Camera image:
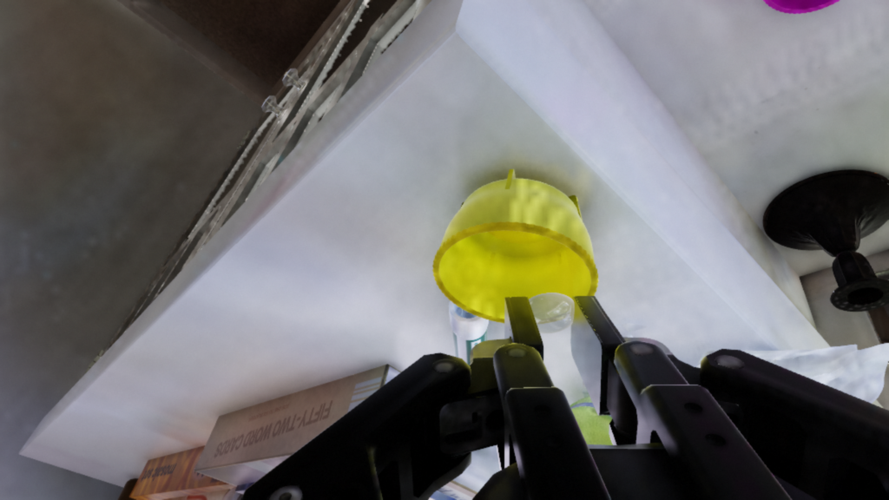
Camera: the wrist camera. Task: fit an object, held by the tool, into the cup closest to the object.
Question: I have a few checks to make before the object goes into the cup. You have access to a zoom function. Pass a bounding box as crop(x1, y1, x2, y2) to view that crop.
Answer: crop(330, 80, 690, 440)
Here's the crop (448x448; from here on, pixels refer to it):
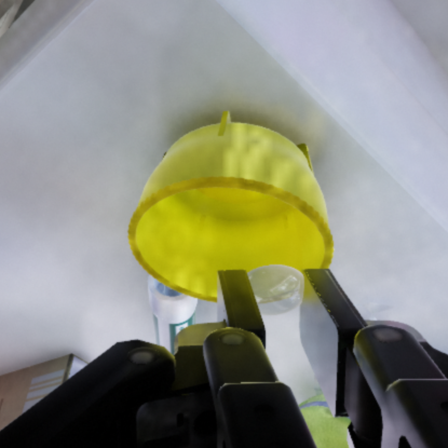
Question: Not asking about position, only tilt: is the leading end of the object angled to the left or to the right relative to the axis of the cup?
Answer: Left
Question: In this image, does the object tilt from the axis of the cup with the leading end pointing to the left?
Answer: Yes
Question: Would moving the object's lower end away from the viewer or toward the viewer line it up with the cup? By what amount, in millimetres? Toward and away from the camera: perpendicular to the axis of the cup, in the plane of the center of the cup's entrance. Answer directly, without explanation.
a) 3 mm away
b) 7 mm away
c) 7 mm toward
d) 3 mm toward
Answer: a
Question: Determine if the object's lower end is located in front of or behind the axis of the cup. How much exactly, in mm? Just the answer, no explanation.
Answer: 3 mm in front
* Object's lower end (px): (270, 281)
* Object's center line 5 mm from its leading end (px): (273, 297)
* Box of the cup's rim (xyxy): [136, 188, 324, 301]
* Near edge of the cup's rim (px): (229, 188)
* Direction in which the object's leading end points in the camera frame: [0.00, -0.76, 0.65]
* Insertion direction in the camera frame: [0.17, -0.76, 0.62]
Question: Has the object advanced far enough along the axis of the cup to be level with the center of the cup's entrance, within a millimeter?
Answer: No
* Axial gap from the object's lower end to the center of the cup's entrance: 11 mm
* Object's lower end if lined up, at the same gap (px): (224, 282)
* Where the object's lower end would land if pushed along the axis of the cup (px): (272, 249)
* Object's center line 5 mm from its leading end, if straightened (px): (269, 297)
